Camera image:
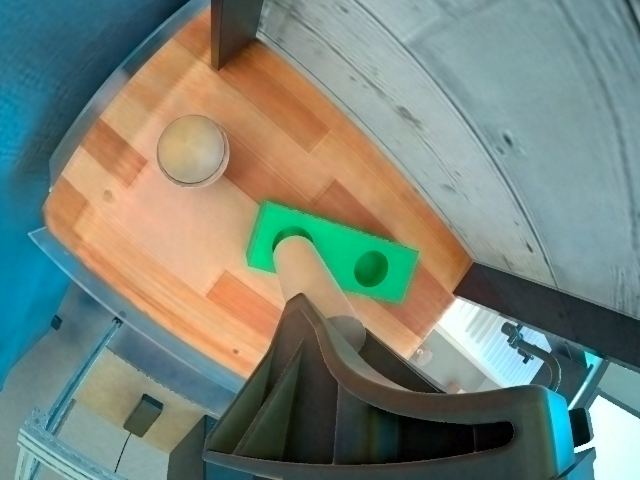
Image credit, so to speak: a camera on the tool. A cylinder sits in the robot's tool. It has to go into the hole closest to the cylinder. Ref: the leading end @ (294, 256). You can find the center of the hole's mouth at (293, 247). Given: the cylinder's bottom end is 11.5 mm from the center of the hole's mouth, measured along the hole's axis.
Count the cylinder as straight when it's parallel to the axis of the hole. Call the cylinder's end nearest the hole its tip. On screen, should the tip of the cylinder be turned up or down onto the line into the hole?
down

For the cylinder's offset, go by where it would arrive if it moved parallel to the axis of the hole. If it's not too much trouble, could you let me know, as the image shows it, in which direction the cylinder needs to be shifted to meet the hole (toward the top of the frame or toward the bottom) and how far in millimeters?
Toward the top of the frame, 3.7 mm

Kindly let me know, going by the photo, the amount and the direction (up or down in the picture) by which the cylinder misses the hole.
Down, 3.7 mm

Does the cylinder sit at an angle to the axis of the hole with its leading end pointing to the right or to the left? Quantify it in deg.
1 degree right
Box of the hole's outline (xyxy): [272, 226, 313, 267]
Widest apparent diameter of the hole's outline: 42 px
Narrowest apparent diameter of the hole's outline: 40 px
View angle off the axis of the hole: 16 degrees
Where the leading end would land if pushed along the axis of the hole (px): (291, 252)
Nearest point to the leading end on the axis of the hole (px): (296, 250)
